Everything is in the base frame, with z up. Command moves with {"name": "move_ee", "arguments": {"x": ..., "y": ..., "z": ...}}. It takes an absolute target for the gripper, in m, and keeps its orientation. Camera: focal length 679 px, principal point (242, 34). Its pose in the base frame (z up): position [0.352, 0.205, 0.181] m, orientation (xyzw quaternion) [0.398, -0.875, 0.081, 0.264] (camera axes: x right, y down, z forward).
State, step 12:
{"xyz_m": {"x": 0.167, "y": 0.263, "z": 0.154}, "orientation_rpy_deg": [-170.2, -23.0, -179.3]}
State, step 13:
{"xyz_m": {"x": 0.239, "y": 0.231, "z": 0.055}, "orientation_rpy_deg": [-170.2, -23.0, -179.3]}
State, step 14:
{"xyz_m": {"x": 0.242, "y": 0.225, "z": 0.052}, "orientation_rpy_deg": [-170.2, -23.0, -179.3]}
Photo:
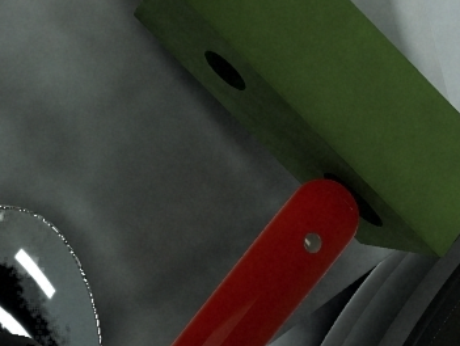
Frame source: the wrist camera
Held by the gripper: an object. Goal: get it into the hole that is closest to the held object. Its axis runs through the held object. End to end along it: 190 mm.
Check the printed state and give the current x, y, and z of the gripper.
{"x": 0.242, "y": 0.225, "z": 0.052}
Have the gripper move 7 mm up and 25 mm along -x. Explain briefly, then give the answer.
Now at {"x": 0.242, "y": 0.225, "z": 0.052}
Move by {"x": -0.025, "y": 0.000, "z": 0.007}
x: 0.242 - 0.025 = 0.217
y: 0.225 + 0.000 = 0.225
z: 0.052 + 0.007 = 0.059
Answer: {"name": "move_ee", "arguments": {"x": 0.217, "y": 0.225, "z": 0.059}}
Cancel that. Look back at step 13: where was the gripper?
{"x": 0.239, "y": 0.231, "z": 0.055}
